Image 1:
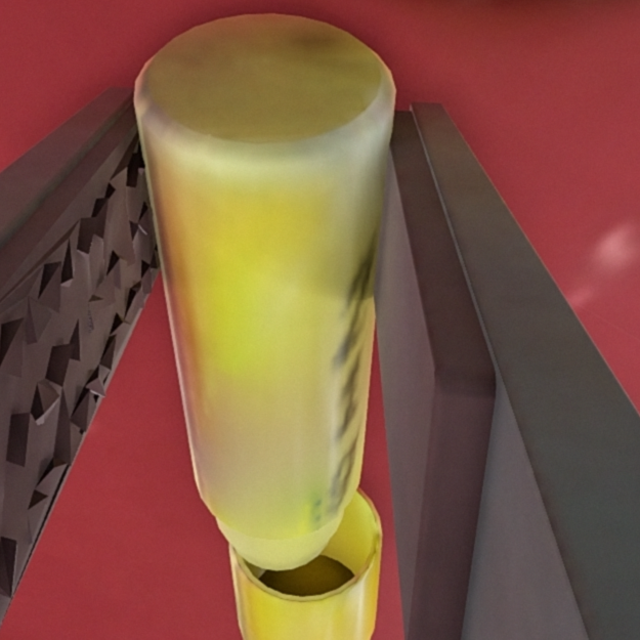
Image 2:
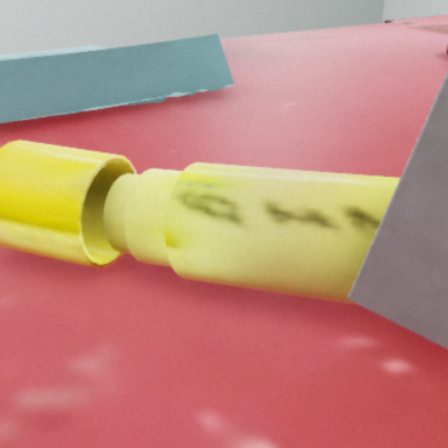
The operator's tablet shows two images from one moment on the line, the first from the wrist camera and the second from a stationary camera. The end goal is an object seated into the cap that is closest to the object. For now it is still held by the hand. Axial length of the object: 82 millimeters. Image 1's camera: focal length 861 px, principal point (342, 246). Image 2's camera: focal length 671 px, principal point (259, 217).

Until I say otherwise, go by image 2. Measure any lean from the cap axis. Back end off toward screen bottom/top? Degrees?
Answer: Toward screen top, 3°
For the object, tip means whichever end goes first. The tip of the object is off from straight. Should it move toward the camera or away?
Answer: toward
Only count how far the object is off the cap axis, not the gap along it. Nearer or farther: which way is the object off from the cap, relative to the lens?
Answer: Farther
